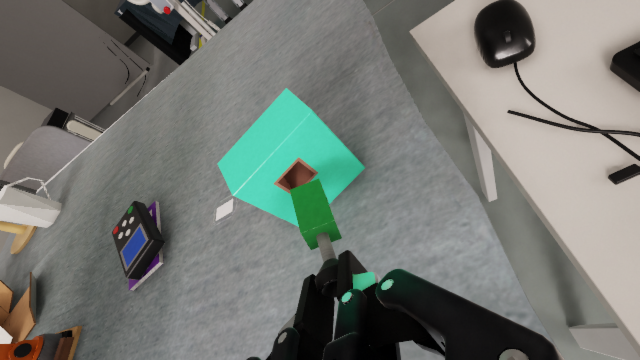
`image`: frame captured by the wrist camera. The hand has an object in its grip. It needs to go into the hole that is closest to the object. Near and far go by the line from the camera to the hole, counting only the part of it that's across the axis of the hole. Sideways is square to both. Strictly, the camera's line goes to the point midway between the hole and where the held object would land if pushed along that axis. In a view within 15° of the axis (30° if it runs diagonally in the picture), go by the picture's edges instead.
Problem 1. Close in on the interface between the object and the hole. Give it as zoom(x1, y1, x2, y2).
zoom(250, 110, 420, 280)
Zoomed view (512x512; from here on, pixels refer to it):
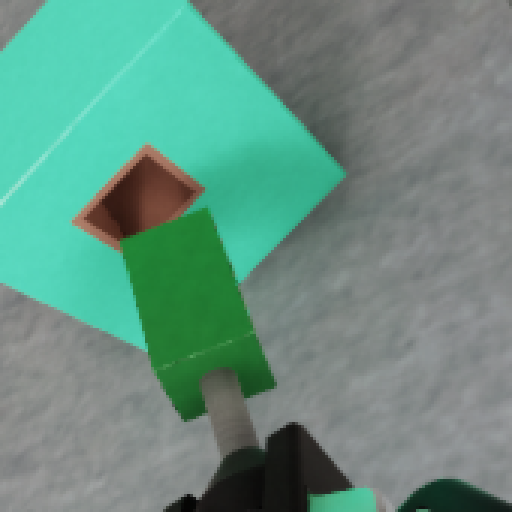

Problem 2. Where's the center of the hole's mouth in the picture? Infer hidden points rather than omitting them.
(141, 204)

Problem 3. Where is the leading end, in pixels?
(177, 251)

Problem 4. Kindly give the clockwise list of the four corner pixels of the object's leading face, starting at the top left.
(119, 239), (207, 205), (231, 262), (149, 294)

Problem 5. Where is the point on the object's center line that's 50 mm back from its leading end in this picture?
(233, 428)

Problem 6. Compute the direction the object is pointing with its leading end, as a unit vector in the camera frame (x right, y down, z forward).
[-0.25, -0.67, 0.70]

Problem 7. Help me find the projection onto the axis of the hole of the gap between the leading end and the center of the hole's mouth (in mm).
21 mm

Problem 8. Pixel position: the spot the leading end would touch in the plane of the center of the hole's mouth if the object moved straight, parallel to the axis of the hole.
(138, 200)

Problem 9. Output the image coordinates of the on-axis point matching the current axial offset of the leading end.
(180, 255)

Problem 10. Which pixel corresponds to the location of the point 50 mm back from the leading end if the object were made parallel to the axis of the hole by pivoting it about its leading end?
(293, 401)

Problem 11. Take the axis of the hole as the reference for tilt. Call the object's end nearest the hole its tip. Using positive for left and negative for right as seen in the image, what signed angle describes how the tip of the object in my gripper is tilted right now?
-15°

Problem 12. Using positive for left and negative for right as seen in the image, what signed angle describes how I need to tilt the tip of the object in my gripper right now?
15°

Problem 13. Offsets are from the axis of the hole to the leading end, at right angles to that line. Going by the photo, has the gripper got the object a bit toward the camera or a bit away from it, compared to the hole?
A bit toward the camera, 2 mm.

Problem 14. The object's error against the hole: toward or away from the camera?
Toward

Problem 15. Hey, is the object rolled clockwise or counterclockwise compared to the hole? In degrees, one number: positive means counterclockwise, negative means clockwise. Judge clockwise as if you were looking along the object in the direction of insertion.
-20

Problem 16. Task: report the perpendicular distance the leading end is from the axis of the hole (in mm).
2 mm
